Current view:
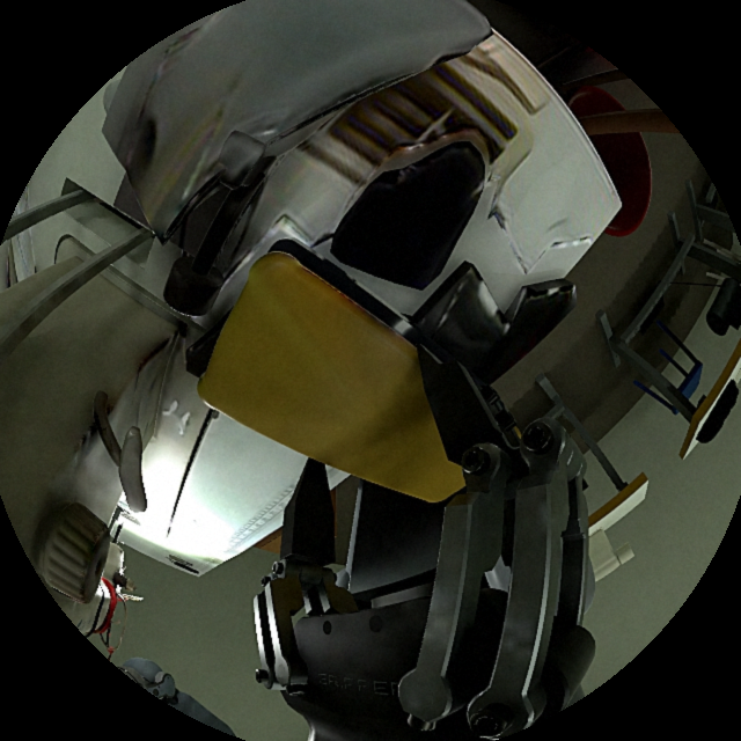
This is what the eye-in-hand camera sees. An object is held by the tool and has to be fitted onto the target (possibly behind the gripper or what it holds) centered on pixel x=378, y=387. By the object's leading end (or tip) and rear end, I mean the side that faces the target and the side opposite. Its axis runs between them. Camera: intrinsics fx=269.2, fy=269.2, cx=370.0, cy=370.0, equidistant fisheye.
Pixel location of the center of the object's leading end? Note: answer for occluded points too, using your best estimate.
(382, 416)
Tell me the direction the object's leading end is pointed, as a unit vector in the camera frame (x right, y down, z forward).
[-0.07, -0.55, 0.83]
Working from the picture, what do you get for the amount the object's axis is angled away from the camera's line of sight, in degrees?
44 degrees
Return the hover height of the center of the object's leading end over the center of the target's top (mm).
14.5 mm
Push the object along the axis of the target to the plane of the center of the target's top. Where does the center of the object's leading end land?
(379, 398)
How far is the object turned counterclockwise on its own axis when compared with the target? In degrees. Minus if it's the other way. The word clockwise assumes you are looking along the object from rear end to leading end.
0
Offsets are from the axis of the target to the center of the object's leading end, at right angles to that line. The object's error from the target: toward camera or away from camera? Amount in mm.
Away from camera, 6.9 mm.
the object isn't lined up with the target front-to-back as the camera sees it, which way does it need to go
forward, toward the camera
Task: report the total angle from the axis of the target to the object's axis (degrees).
1 degree
